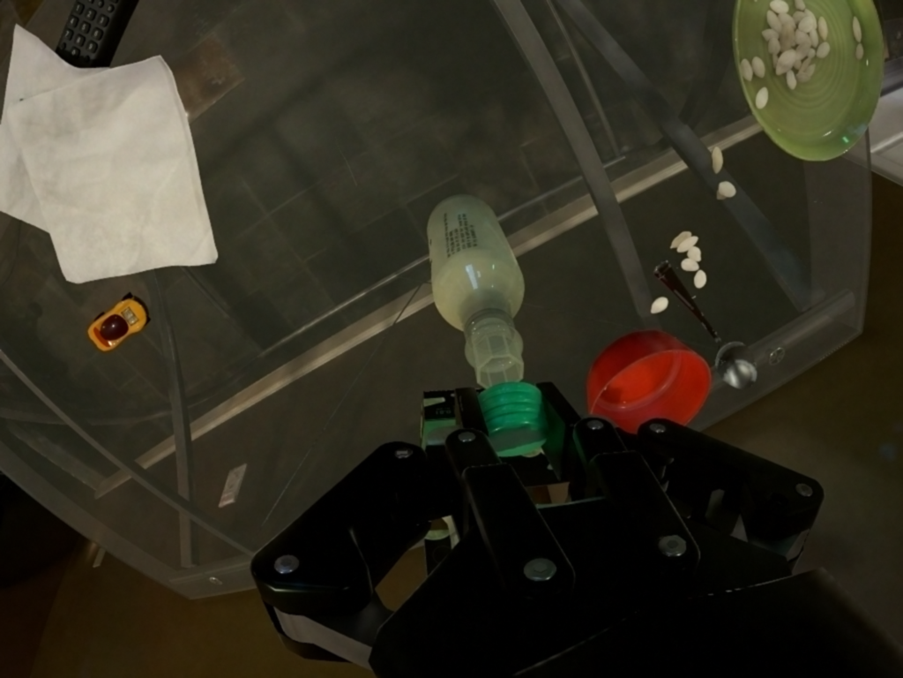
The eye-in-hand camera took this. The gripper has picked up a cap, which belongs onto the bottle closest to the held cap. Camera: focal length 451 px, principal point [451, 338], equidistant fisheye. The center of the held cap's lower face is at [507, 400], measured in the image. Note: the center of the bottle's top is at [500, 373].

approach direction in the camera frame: [-0.07, -0.58, 0.81]
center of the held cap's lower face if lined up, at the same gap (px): [508, 405]

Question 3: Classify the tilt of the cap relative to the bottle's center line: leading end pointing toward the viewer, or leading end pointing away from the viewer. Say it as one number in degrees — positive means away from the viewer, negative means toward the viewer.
-14
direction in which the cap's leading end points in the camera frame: [-0.08, -0.77, 0.64]

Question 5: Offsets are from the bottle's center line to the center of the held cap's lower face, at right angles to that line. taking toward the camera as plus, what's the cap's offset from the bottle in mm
+3 mm

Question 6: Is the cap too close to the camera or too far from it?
Too close
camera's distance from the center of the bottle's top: 18.2 cm
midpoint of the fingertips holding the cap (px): [504, 407]
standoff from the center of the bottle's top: 18 mm
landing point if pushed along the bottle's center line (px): [499, 368]
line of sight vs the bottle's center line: 41°
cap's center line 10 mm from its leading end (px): [511, 423]

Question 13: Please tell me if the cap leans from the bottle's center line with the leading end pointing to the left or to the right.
right

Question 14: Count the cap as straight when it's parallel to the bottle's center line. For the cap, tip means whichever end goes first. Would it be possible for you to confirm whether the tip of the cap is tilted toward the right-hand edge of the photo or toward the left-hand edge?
It is tilted toward the right-hand edge.
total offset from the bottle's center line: 3 mm
